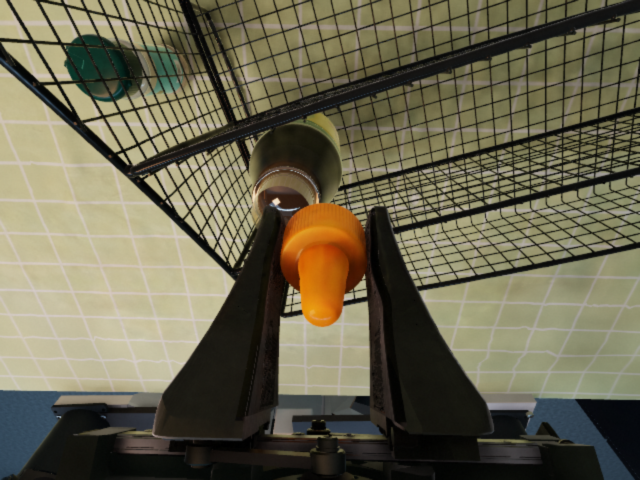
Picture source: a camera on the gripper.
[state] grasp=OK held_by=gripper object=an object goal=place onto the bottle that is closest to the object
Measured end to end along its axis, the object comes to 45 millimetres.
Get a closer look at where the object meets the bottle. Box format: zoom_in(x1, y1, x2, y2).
zoom_in(210, 180, 430, 400)
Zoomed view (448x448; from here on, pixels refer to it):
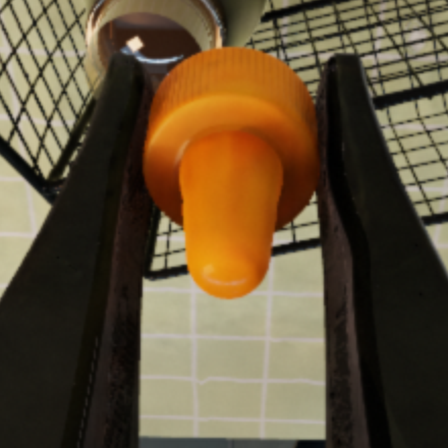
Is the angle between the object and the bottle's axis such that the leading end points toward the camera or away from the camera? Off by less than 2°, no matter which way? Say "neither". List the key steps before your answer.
If it were straight, the object would be seen about 27° from end-on
It's seen about 28° from end-on
Its back end leans 28 - 27 = 1° away from the camera, so its leading end points toward the camera
So: neither
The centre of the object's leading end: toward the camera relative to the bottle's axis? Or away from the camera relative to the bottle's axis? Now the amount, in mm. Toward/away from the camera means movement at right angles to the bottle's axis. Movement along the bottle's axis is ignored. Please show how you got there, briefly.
Leading end at [232, 121], bottle at [153, 47]
Gap along the axis ≈ 26.5 mm
Pushed straight on, it lands at [234, 68]
Its miss has a component of 6.2 px away from the camera
Scale that way ≈ 4.13 px/mm
Offset = 6.2 / 4.13 = 1.5 mm
So: Away, 1.5 mm
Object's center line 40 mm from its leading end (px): [228, 259]
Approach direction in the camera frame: [0.03, -0.46, 0.89]
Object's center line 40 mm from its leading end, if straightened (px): [228, 255]
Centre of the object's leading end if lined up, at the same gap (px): [136, 97]
